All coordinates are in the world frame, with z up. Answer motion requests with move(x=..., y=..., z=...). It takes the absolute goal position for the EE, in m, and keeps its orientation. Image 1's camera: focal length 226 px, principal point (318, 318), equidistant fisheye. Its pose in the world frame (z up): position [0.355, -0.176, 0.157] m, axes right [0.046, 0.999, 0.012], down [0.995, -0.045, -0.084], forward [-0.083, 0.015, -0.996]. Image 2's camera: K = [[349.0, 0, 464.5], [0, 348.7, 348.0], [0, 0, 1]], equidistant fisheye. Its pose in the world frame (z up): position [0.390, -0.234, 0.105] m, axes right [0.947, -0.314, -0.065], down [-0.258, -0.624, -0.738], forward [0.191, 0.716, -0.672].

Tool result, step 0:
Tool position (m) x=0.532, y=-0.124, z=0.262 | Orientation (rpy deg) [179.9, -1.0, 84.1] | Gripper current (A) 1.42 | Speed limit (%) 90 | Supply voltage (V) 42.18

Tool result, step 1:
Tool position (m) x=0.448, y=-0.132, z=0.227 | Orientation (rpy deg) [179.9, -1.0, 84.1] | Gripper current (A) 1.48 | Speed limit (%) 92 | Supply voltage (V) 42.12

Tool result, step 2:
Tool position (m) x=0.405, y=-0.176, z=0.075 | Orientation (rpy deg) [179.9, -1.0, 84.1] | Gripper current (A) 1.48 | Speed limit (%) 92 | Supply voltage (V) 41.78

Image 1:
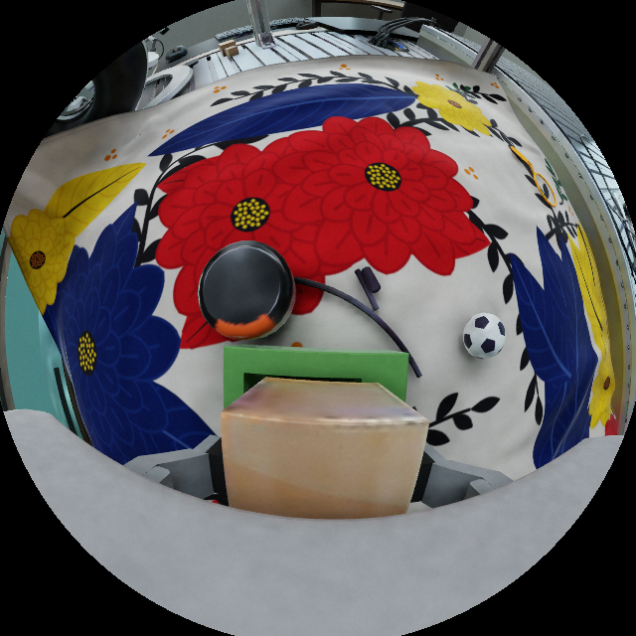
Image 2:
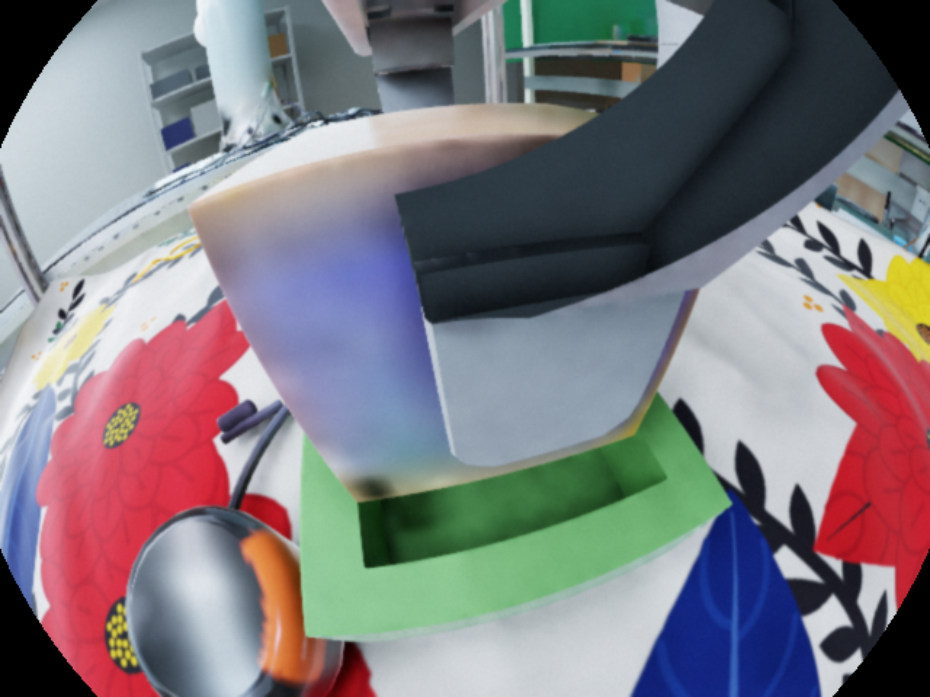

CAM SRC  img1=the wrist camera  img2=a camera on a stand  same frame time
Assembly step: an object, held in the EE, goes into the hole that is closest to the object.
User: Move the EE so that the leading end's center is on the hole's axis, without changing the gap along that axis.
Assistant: move(x=0.405, y=-0.186, z=0.075)
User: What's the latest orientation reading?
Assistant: [179.9, -1.0, 84.1]
